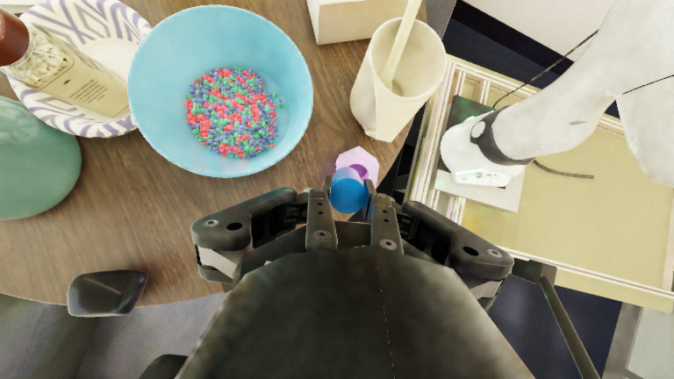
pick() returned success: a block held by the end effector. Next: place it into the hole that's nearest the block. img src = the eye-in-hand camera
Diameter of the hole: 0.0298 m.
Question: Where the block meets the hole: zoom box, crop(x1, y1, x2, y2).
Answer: crop(300, 140, 400, 240)
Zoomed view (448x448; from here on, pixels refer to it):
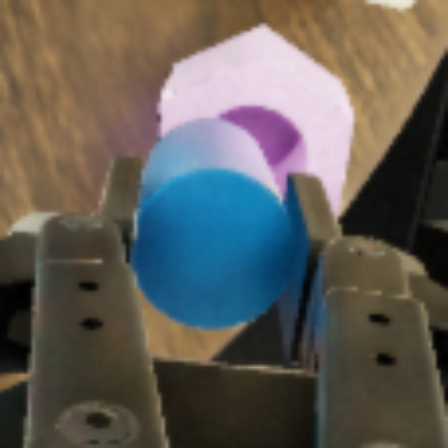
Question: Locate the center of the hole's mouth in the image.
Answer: (250, 161)
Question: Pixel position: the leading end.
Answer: (206, 178)
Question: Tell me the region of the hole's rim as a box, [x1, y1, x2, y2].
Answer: [193, 105, 308, 214]
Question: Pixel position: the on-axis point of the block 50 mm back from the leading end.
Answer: (211, 236)
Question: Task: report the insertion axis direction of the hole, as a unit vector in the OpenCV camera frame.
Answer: [0.10, -0.37, 0.92]
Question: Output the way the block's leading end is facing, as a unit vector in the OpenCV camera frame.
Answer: [0.03, -0.26, 0.97]
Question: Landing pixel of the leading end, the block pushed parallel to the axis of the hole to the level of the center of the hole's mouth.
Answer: (210, 150)
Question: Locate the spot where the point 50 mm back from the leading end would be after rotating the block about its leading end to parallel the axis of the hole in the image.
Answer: (190, 267)
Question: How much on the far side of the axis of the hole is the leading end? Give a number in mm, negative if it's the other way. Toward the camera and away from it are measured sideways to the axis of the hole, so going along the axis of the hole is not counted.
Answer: -2.0
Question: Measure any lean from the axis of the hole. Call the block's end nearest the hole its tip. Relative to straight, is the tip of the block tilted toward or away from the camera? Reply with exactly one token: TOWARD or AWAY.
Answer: AWAY
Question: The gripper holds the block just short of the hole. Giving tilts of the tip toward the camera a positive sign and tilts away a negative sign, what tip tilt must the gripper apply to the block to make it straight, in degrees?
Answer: +7.5°
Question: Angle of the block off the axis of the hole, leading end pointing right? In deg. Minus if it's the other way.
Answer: -3.7
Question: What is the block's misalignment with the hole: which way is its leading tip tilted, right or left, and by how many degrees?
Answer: Left, 3.7 degrees
